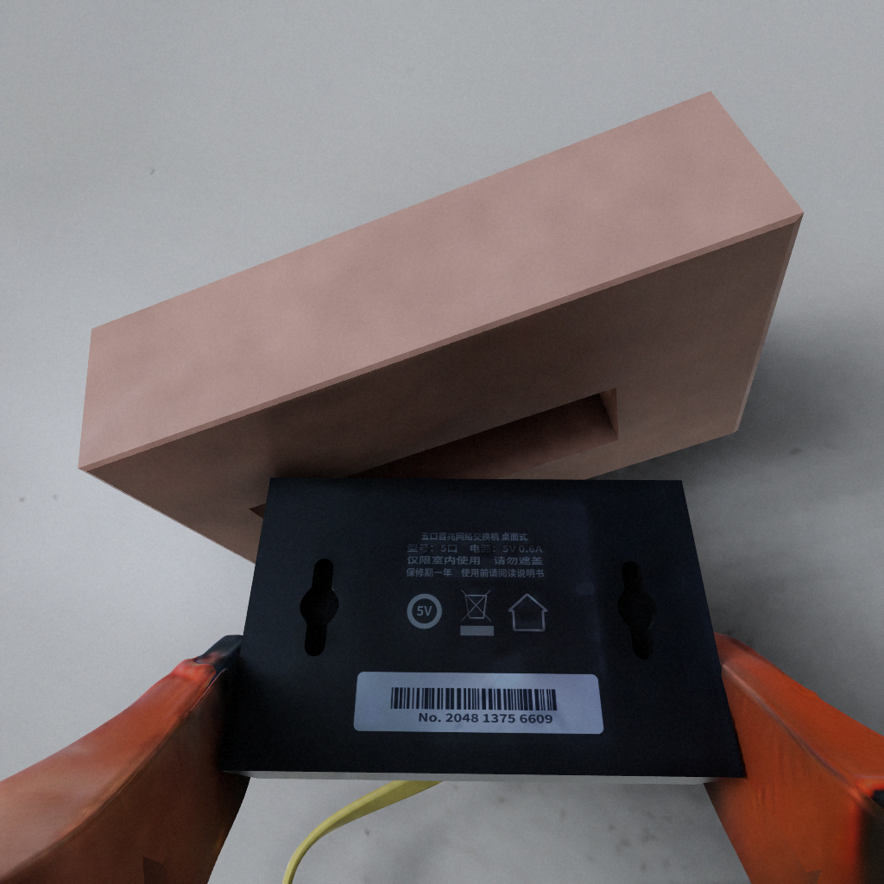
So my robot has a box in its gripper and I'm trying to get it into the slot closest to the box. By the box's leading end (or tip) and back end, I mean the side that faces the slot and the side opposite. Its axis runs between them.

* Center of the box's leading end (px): (473, 503)
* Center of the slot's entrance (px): (440, 473)
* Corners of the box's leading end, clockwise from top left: (270, 477), (681, 480), (650, 526), (294, 523)
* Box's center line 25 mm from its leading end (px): (474, 620)
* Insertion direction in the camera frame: [-0.21, -0.84, 0.51]
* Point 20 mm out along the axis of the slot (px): (459, 554)
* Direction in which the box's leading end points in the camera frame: [0.01, -0.86, 0.52]
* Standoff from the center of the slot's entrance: 11 mm
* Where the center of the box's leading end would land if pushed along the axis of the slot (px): (461, 460)
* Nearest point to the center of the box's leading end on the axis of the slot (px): (450, 515)

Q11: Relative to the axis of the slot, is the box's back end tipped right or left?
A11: Left

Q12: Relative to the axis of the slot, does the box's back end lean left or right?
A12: Left

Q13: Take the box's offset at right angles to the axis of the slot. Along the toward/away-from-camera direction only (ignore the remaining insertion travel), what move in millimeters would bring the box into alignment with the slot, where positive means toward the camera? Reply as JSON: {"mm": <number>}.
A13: {"mm": -3}

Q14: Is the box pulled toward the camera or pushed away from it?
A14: pulled

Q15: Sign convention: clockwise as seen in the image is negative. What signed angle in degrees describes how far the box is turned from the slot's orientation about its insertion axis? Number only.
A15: -15

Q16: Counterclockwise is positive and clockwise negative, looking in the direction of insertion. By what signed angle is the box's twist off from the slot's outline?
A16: -15°
